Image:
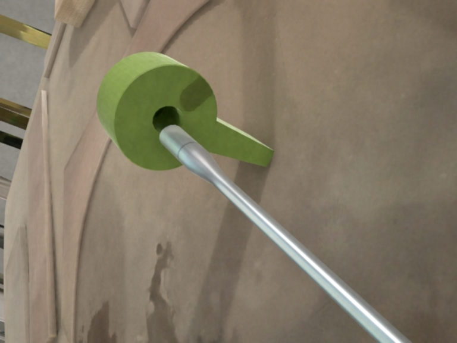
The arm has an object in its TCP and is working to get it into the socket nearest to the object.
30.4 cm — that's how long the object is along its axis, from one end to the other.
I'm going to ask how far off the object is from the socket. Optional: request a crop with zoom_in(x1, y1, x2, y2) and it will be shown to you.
zoom_in(110, 60, 230, 180)
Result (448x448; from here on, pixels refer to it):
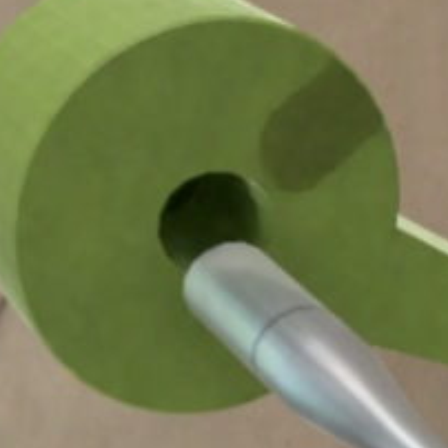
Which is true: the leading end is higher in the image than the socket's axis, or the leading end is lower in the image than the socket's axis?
Lower
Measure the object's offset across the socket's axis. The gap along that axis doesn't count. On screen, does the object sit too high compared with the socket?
No
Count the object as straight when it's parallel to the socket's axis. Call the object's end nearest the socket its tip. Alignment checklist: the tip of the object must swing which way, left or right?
right
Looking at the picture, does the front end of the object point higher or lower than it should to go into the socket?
higher
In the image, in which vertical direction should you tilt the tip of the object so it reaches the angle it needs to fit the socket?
Down
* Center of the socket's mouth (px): [217, 225]
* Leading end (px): [227, 282]
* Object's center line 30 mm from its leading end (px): [337, 381]
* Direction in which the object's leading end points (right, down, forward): [-0.58, -0.50, 0.65]
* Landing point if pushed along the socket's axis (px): [193, 252]
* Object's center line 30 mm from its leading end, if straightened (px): [314, 360]
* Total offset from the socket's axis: 6 mm
